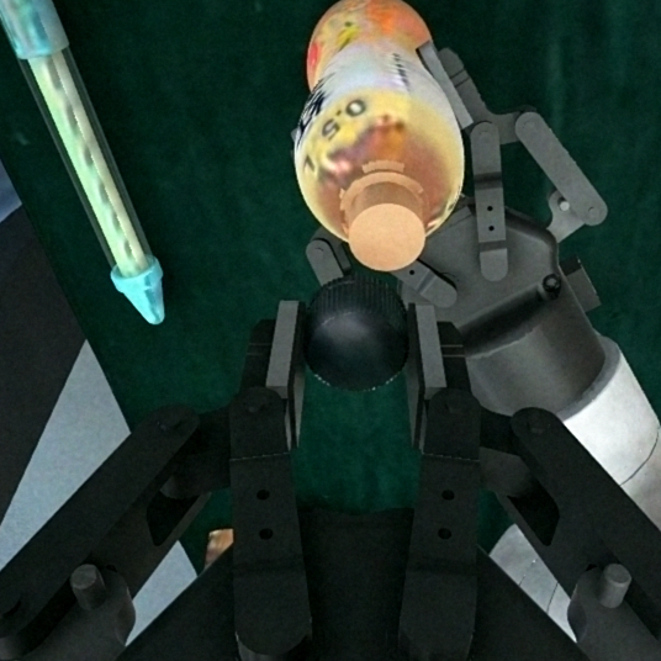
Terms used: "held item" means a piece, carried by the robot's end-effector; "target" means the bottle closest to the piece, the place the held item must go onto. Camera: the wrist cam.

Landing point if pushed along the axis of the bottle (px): (355, 258)
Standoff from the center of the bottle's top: 33 mm
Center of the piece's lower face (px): (356, 319)
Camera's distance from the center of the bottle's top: 23.0 cm
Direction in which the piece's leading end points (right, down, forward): [-0.03, -0.58, 0.82]
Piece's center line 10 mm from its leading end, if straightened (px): (356, 340)

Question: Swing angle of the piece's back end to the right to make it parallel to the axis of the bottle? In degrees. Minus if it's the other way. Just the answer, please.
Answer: 0
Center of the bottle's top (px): (386, 238)

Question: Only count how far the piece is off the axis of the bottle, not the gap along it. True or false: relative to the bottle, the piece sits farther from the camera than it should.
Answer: True

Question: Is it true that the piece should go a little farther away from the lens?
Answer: No
